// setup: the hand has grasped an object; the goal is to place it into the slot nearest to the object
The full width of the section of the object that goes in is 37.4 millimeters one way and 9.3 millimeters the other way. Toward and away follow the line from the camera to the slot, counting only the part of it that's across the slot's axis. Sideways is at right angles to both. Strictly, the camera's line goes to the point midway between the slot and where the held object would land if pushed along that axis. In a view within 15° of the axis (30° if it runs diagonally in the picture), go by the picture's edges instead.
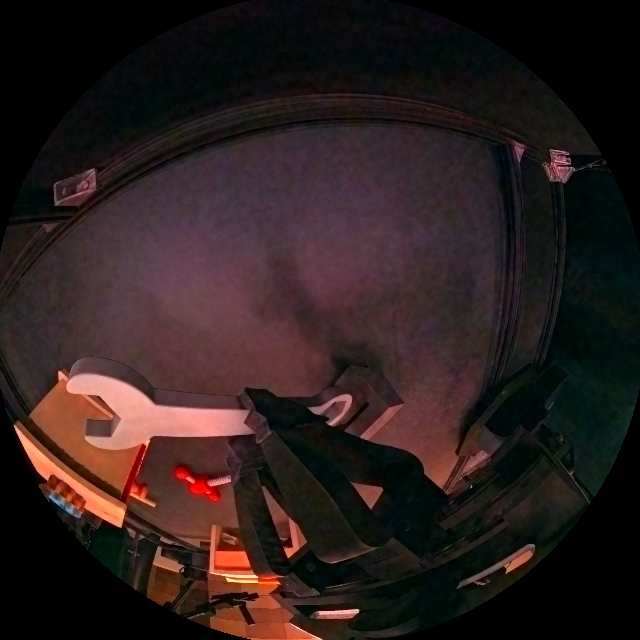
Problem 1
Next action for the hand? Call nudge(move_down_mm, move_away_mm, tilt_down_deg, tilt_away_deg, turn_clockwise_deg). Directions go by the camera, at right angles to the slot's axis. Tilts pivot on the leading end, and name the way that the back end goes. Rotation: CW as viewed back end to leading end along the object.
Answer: nudge(7.6, 0.0, 0, -3, 4)
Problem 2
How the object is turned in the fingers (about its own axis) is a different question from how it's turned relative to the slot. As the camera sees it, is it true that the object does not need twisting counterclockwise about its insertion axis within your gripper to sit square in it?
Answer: Yes
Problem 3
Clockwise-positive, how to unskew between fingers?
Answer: +3°
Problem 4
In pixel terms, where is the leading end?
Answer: (342,407)
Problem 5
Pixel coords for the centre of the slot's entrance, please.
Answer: (349,416)
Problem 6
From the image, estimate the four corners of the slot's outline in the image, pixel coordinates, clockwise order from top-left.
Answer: (360,394), (369,404), (338,436), (330,427)
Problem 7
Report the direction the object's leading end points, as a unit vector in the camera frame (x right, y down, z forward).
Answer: [0.64, 0.23, 0.73]
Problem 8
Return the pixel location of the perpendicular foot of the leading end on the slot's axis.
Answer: (344,417)
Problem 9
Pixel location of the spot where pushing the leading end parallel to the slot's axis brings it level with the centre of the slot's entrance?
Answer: (347,407)
